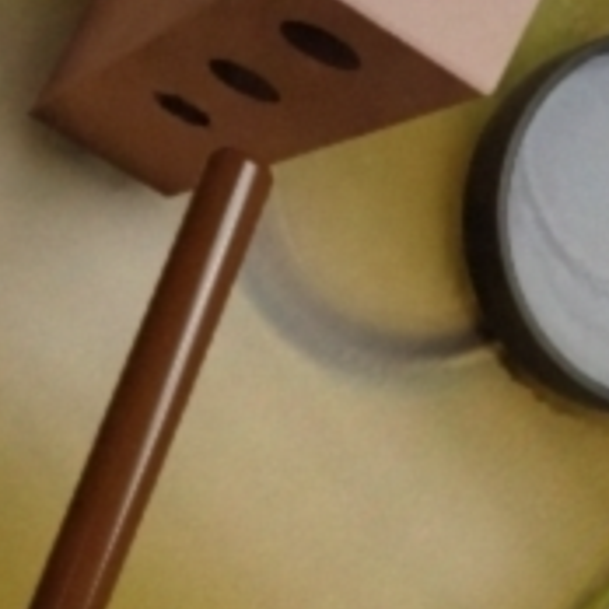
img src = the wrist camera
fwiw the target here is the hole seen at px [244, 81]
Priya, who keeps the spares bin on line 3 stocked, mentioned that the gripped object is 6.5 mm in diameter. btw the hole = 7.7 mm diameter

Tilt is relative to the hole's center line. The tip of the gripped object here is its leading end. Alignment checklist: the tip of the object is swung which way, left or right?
left
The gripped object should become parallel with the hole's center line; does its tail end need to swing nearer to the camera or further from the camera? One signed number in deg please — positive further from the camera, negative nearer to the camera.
-1
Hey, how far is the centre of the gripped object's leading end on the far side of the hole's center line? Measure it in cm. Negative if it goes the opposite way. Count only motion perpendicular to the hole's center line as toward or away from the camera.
-0.58
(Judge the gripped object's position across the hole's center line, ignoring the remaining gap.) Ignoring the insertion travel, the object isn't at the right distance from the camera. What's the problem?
It's too close to the camera.
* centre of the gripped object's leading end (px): (244, 159)
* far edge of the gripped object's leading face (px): (239, 167)
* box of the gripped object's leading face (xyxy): [210, 143, 278, 175]
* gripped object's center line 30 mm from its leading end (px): (122, 467)
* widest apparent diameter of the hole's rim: 82 px
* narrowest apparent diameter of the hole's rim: 25 px
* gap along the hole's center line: 0.84 cm
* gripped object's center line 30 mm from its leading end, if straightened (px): (91, 452)
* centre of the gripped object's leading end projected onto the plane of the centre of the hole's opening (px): (285, 80)
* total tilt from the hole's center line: 6°
